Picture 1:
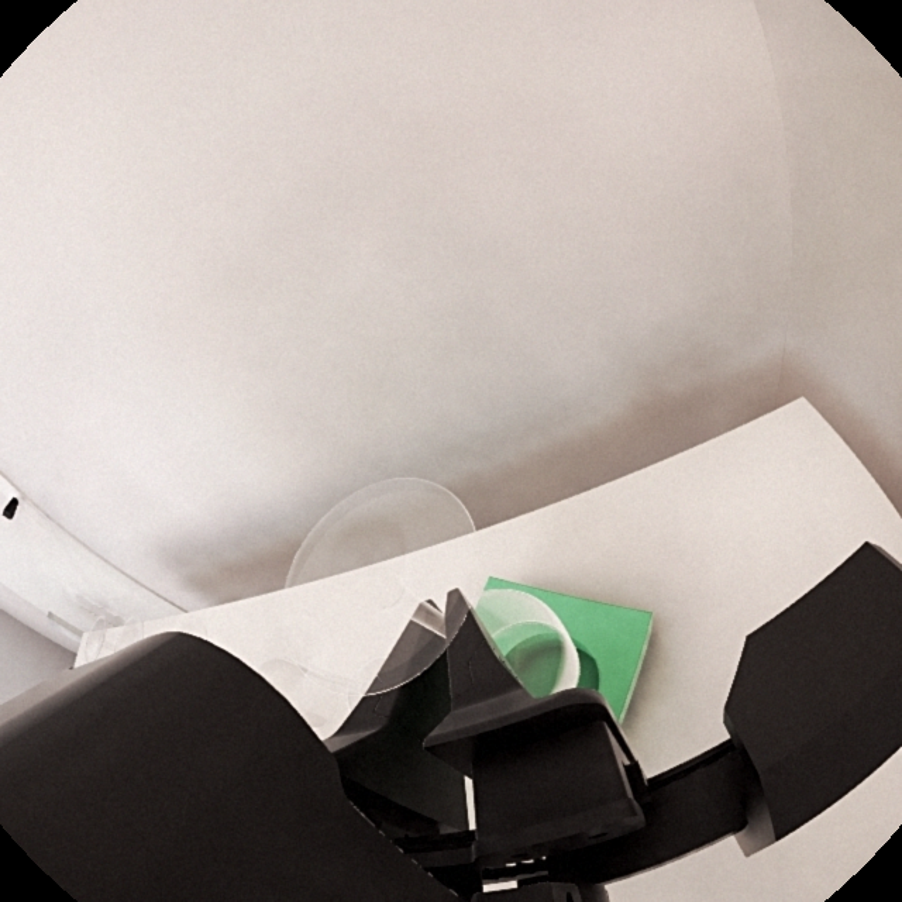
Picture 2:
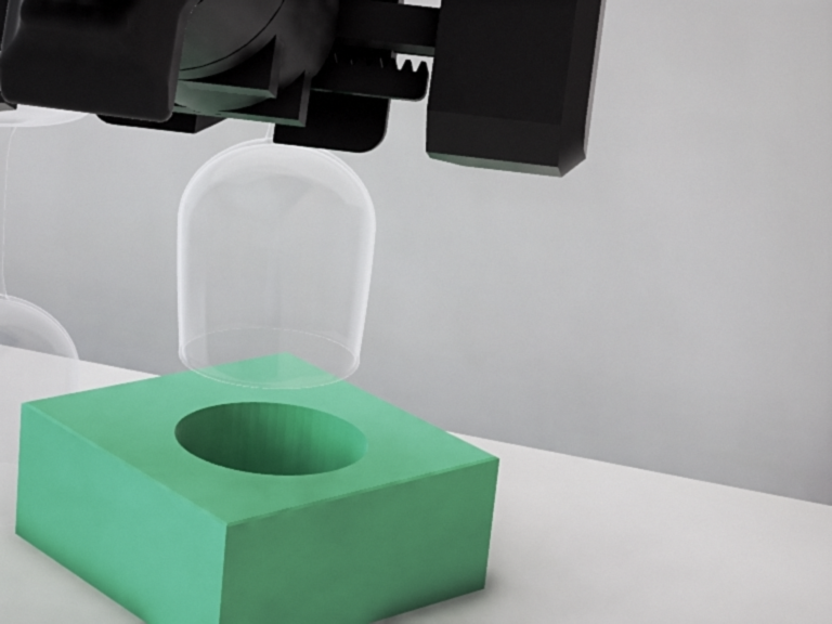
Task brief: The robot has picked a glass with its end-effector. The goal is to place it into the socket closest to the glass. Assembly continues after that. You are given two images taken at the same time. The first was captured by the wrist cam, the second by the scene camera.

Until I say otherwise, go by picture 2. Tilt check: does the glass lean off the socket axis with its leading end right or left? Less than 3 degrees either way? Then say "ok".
ok

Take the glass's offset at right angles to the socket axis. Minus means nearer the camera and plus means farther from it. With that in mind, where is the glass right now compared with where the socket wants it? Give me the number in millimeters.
+4.5 mm

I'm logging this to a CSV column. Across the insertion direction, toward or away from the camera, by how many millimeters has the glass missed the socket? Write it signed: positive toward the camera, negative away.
-4.5
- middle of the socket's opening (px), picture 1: [545, 682]
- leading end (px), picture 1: [526, 672]
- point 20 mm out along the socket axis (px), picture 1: [536, 677]
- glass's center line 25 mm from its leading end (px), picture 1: [511, 664]
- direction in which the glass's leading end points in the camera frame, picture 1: [0.43, 0.61, 0.67]
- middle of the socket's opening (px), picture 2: [271, 437]
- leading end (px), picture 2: [269, 358]
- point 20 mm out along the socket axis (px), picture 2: [276, 375]
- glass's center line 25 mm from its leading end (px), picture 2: [274, 279]
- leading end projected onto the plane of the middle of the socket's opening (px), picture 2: [263, 431]
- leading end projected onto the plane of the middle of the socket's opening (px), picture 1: [537, 678]
